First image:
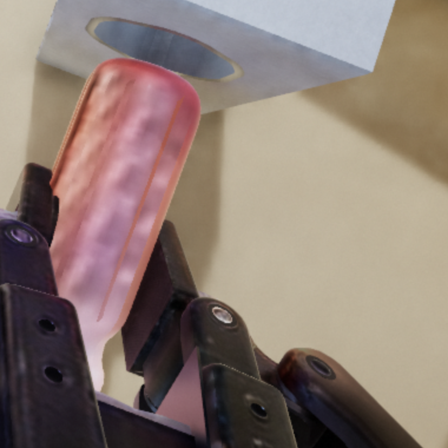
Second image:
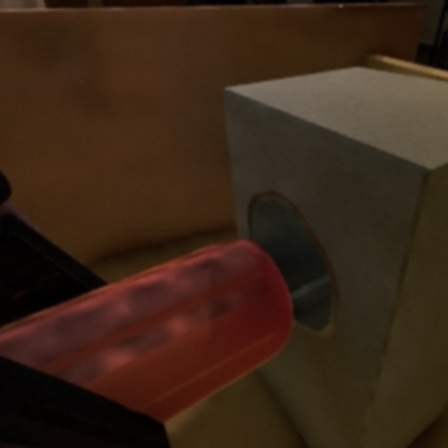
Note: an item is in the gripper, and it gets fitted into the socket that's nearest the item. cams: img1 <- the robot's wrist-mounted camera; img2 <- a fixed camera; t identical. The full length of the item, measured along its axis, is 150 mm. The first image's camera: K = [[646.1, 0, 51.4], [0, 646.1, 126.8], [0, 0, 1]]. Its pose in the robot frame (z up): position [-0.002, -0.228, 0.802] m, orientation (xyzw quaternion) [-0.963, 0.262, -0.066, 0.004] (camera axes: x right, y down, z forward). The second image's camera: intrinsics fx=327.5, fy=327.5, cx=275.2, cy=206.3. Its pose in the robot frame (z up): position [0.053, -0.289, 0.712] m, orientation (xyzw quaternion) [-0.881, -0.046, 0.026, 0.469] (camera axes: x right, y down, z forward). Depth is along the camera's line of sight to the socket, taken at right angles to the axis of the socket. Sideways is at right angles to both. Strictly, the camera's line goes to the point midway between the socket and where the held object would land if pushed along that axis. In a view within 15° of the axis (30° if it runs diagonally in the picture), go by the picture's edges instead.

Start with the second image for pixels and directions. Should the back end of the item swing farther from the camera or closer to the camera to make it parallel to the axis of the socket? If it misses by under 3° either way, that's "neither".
neither
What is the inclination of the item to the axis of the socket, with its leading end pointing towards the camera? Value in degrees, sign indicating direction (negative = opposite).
1
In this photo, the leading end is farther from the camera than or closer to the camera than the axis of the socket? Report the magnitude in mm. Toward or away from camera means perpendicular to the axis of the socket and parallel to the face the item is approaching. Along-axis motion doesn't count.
3 mm farther
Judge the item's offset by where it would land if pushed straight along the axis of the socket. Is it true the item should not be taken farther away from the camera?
Yes
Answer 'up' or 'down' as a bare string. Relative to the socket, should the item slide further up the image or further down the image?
up
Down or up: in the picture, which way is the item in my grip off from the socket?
down
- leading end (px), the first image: (154, 68)
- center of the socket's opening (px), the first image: (162, 51)
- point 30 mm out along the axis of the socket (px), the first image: (119, 171)
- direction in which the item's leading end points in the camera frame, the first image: [0.36, -0.93, 0.07]
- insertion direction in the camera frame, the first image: [0.34, -0.94, 0.08]
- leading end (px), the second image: (275, 282)
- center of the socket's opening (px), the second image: (285, 264)
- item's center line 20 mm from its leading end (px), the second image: (198, 320)
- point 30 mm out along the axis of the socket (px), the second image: (165, 321)
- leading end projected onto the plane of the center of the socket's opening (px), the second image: (286, 277)
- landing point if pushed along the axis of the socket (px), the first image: (158, 54)
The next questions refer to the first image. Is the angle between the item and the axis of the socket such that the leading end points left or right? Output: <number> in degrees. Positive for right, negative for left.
1
